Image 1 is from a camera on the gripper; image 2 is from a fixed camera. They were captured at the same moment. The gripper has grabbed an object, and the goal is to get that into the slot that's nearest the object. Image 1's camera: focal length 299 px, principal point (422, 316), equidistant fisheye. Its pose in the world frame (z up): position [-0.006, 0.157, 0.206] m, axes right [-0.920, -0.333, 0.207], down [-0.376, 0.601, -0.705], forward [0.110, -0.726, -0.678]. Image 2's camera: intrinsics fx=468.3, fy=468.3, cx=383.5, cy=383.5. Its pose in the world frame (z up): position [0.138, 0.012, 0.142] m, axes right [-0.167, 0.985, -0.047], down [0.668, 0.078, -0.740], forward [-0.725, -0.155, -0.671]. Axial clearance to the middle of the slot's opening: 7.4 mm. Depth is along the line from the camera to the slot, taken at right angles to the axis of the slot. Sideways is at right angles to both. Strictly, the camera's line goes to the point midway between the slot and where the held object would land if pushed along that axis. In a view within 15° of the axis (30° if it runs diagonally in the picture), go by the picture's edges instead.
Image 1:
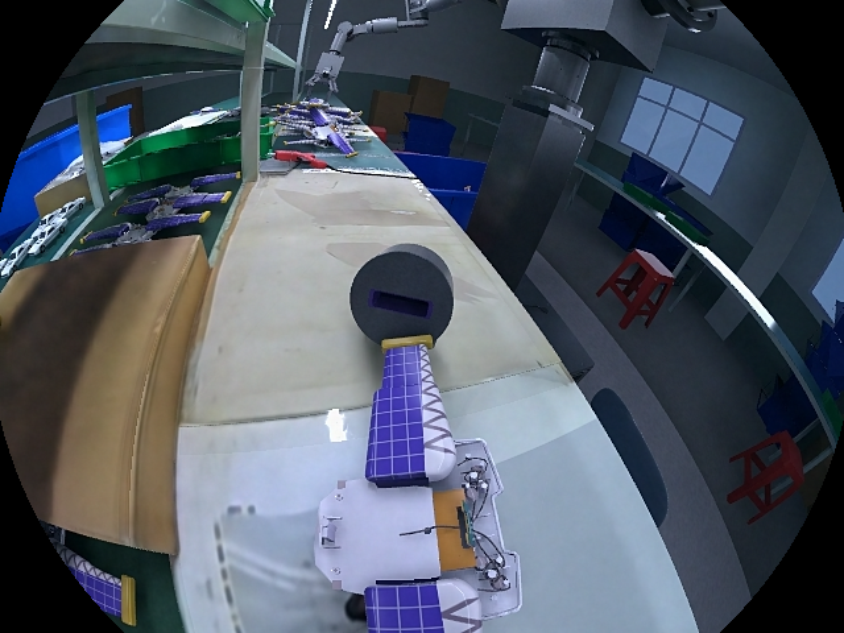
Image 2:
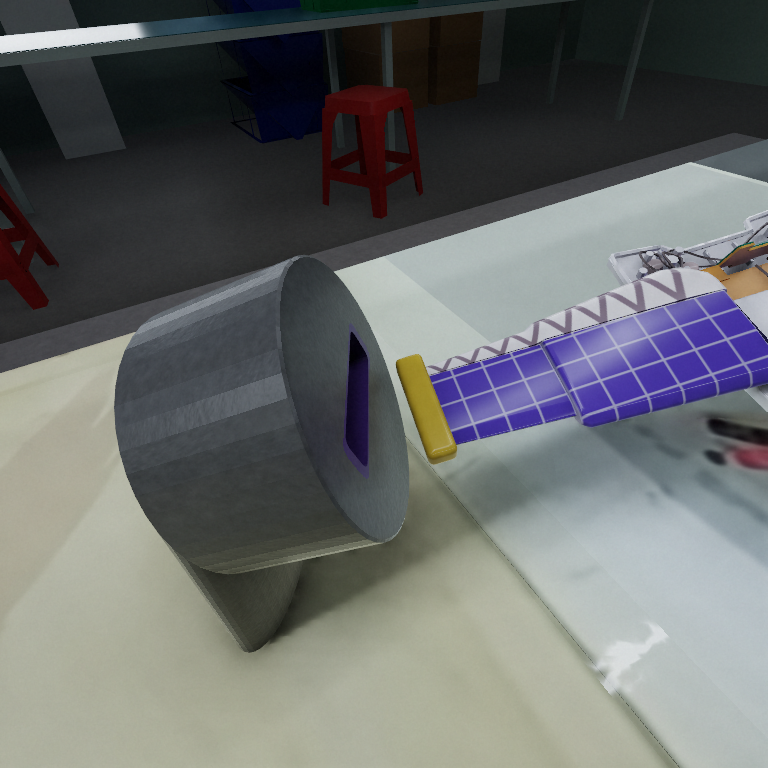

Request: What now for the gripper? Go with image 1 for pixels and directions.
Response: Swing the object's back end 15 degrees left and 10 degrees closer to the camera, pivoting on its leading end. Roll it 15 degrees clockwise, as seen from its back end. Move the object 16.1 mm left and 23.9 mm closer to the camera. Then push it straight in.
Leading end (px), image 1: (406, 340)
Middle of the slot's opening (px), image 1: (400, 304)
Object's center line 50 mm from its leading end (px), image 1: (409, 387)
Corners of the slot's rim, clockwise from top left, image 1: (373, 290), (429, 302), (426, 317), (371, 305)
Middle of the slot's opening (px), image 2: (358, 393)
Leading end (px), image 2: (411, 411)
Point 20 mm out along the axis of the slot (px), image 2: (421, 373)
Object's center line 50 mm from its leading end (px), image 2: (547, 368)
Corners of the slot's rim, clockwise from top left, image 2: (350, 328), (368, 356), (367, 470), (345, 443)
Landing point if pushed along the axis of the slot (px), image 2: (391, 416)
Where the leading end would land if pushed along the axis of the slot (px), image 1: (408, 336)
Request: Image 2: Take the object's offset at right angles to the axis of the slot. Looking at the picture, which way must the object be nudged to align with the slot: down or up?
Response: Up
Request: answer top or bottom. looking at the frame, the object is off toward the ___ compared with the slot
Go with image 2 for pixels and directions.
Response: bottom
